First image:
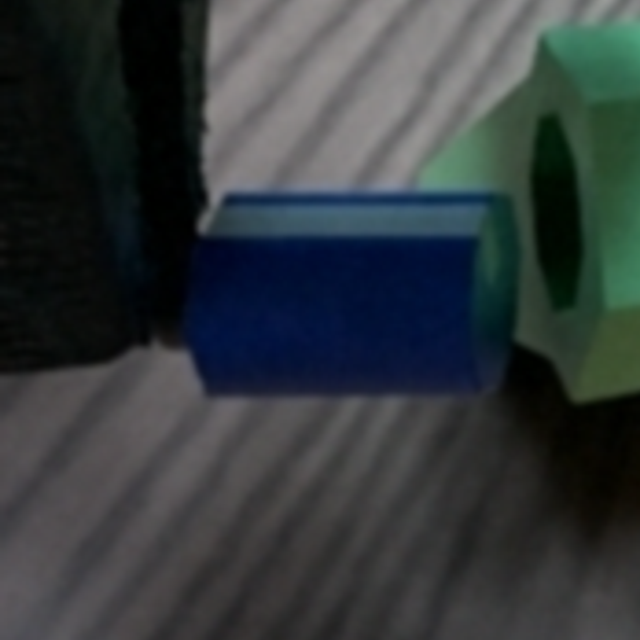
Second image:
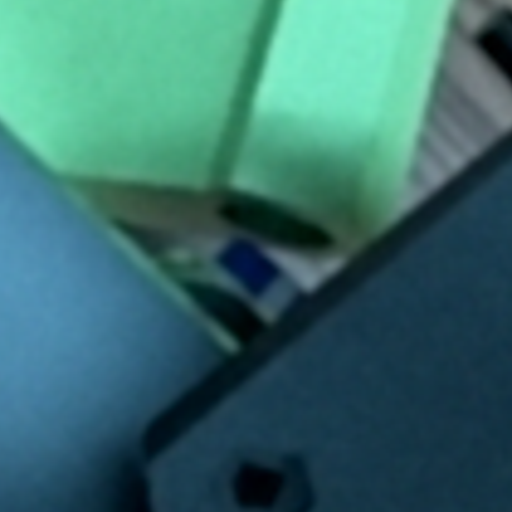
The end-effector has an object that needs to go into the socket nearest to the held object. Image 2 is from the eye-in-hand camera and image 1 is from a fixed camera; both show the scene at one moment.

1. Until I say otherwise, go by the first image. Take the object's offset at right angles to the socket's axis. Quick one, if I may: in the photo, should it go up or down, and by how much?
Up, 6.1 mm
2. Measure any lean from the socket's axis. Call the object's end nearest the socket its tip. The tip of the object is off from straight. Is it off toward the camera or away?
toward
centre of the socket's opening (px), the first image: [555, 211]
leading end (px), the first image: [497, 289]
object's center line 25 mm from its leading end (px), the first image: [205, 291]
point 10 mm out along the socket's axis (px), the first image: [439, 226]
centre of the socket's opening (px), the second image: [276, 227]
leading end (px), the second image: [278, 273]
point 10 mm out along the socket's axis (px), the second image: [258, 291]
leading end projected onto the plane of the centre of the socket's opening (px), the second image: [288, 240]
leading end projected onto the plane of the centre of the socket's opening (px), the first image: [559, 280]
